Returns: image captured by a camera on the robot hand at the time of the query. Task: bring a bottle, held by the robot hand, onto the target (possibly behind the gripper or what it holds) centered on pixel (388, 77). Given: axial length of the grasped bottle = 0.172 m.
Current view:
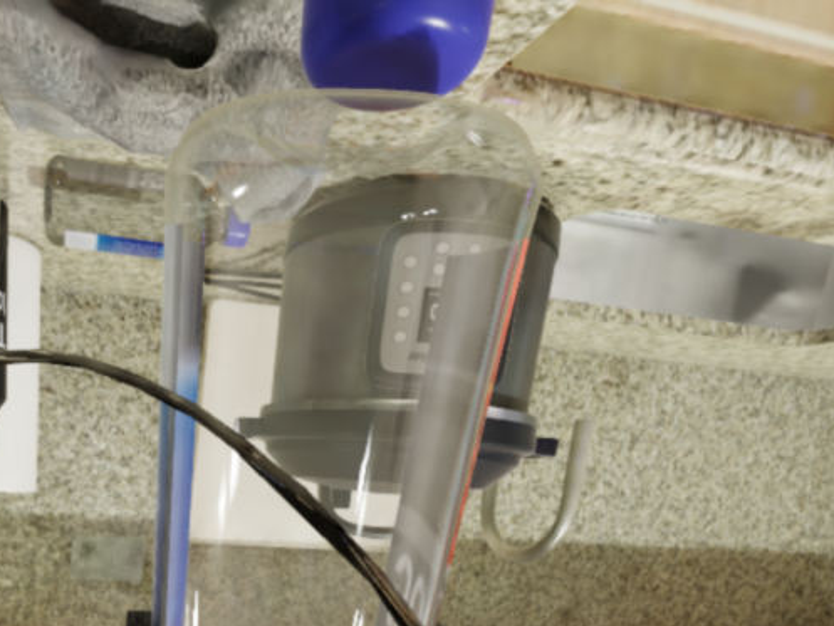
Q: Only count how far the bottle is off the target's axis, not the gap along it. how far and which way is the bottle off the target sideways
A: 5.7 mm left
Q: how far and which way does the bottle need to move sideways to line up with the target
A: 5.7 mm right
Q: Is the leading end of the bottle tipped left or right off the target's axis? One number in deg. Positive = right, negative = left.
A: 1.5
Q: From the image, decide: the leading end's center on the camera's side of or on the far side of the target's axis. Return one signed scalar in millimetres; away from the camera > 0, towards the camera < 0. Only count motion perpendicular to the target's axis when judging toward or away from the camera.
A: 0.6
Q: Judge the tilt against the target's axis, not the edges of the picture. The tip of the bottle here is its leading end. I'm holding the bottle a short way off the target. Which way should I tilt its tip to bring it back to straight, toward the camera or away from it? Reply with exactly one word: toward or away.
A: away
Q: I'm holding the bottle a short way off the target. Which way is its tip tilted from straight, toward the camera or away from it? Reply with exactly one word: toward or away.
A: toward
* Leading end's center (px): (349, 122)
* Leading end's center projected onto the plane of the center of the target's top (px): (353, 80)
